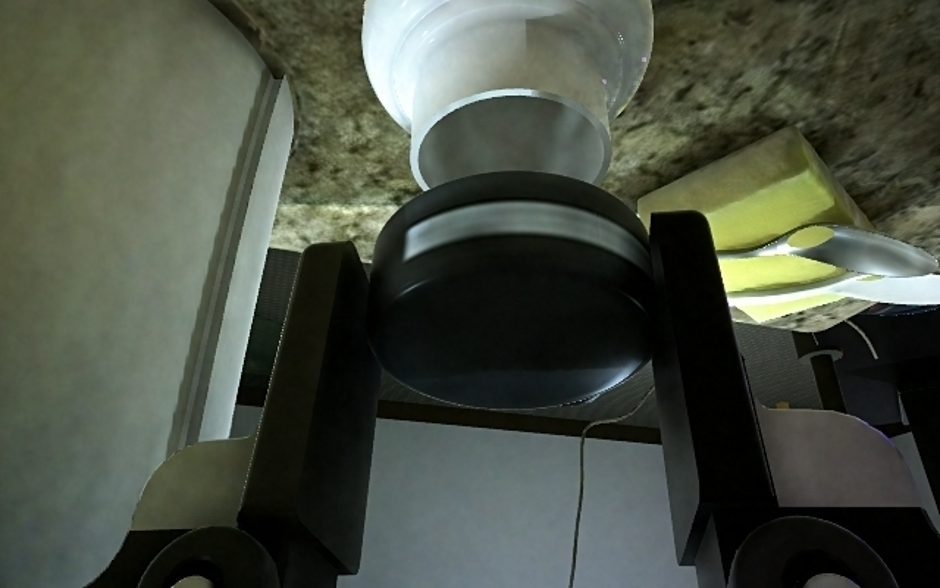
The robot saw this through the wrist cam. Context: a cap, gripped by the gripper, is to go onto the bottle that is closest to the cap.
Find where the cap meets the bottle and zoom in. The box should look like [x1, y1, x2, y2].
[250, 20, 760, 530]
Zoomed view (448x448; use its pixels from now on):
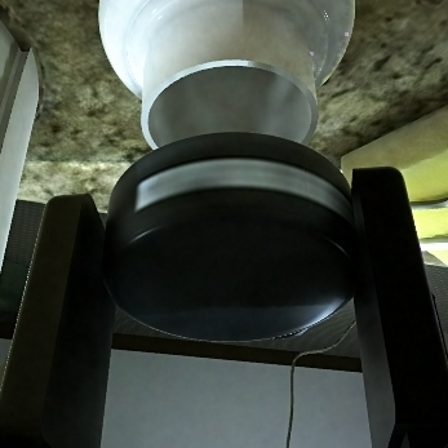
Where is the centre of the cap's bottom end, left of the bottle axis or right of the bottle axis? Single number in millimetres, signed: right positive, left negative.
-0.5
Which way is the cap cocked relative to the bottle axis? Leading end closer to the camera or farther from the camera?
Farther
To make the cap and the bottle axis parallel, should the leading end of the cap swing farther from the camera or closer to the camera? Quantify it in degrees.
Closer, 7 degrees
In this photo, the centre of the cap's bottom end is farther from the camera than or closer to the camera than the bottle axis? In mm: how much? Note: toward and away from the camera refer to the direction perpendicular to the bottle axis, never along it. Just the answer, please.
Farther, 1.6 mm
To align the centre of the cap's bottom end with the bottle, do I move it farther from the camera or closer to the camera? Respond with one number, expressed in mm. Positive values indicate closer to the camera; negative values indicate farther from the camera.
1.6
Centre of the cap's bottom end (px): (229,217)
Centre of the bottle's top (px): (229,125)
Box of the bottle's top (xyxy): [141, 59, 318, 176]
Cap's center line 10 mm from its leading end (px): (231,267)
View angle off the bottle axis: 51 degrees
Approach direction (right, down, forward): [0.00, -0.88, 0.47]
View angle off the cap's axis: 53 degrees
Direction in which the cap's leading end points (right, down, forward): [0.01, -0.82, 0.57]
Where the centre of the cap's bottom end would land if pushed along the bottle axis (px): (226,131)
